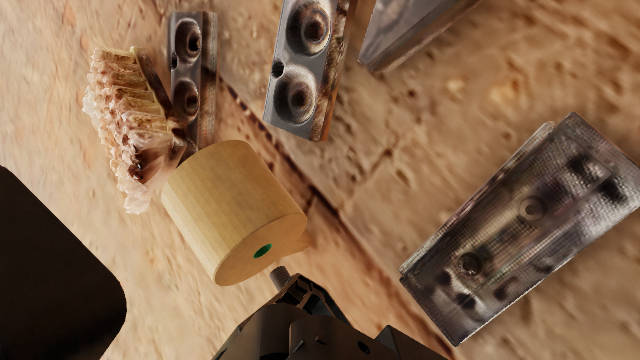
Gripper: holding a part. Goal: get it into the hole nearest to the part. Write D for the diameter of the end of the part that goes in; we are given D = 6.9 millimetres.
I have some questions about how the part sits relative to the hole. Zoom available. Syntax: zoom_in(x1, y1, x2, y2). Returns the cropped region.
zoom_in(230, 230, 330, 330)
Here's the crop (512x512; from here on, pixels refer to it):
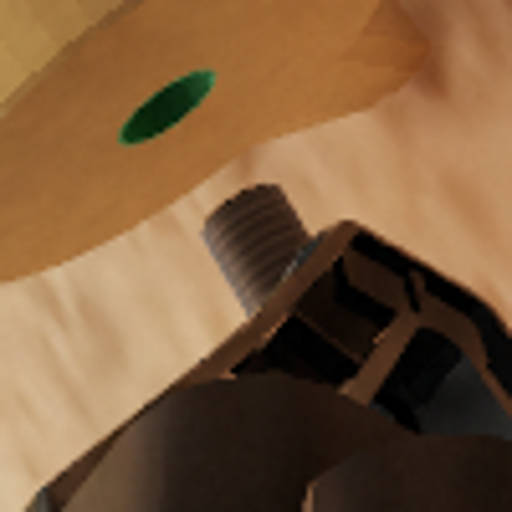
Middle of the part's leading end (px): (237, 205)
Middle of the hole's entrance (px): (168, 107)
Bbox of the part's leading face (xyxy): [197, 178, 277, 232]
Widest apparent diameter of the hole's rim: 109 px
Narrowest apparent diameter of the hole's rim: 35 px
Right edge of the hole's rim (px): (212, 74)
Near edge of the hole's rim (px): (157, 93)
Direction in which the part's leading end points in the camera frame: [-0.53, -0.76, 0.38]
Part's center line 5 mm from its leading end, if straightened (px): (276, 259)
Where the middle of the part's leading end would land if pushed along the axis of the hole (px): (175, 119)
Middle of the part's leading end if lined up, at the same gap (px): (230, 194)

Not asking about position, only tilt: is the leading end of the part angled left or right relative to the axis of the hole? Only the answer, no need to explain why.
Right

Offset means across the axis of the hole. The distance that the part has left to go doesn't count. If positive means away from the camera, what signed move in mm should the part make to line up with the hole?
-3 mm

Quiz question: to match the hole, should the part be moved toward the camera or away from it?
Toward it
